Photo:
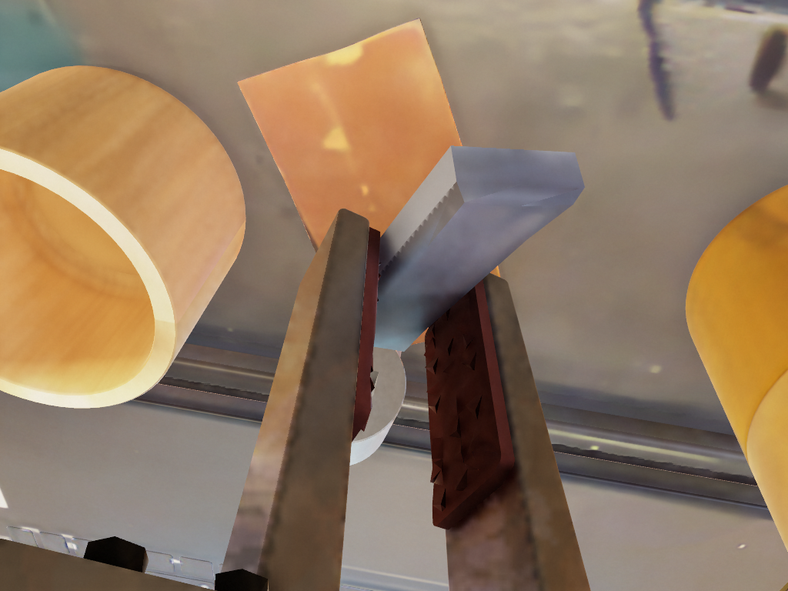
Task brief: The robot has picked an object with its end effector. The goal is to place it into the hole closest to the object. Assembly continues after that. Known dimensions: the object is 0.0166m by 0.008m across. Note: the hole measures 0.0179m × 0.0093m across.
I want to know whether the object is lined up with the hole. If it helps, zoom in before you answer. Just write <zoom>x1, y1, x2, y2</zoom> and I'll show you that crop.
<zoom>140, 70, 590, 520</zoom>
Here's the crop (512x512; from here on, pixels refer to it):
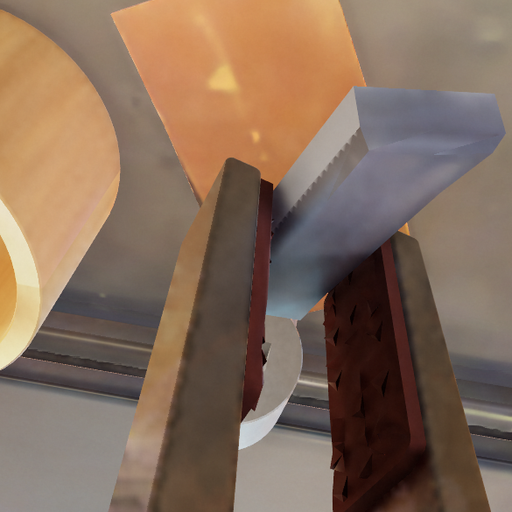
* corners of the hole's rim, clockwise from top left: [201, 326], [271, 343], [263, 378], [191, 361]
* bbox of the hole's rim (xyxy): [191, 326, 271, 378]
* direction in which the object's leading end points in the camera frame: [-0.43, 0.46, 0.77]
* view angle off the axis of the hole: 17.5°
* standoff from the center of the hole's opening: 54.9 mm
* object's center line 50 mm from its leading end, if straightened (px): [300, 121]
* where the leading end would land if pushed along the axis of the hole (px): [238, 381]
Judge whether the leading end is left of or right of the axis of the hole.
right
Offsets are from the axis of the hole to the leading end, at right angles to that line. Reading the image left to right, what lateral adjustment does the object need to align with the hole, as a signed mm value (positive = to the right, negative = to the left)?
-2.9 mm
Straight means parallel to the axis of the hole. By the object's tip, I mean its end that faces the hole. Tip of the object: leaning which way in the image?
Left
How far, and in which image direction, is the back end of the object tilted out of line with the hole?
17.0° to the right
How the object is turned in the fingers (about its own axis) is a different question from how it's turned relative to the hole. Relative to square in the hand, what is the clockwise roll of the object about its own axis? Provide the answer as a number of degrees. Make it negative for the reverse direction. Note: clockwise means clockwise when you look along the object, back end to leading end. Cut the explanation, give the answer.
-14.9
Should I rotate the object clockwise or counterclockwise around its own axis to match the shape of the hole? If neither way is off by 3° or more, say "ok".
clockwise
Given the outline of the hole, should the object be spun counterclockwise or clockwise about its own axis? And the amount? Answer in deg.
clockwise, 15.1°
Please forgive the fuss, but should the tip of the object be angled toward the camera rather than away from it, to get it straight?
No
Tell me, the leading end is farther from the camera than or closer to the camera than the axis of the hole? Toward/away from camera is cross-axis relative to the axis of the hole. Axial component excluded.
closer
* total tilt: 18.9°
